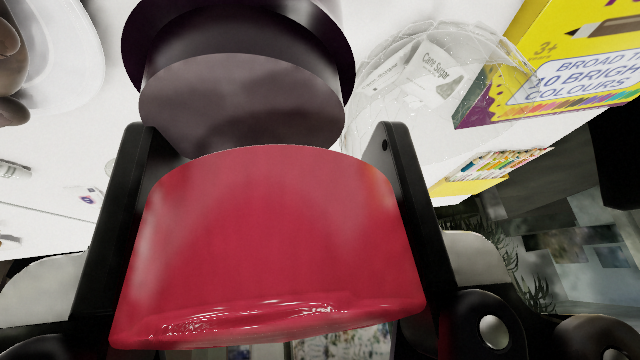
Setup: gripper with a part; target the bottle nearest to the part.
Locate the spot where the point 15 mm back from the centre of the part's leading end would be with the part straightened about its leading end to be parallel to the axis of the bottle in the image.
(283, 292)
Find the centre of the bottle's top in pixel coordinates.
(252, 131)
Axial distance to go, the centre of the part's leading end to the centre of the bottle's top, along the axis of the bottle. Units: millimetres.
18.9 mm
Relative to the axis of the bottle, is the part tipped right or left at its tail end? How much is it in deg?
2 deg left
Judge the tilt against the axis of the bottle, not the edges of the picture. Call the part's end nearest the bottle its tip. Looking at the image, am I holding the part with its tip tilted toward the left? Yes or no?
No
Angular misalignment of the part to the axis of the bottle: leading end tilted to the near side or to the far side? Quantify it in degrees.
11 deg to the far side
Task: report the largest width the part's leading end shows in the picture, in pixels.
245
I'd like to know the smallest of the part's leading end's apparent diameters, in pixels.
111
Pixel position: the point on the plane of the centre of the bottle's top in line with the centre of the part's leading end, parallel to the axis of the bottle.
(276, 143)
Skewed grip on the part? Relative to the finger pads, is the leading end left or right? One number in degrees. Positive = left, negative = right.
0
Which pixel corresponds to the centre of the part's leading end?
(280, 218)
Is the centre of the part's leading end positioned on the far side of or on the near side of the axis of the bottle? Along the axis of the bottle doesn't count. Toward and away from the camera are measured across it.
far side
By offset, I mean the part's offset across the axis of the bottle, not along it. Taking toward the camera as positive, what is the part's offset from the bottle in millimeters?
-5.2 mm
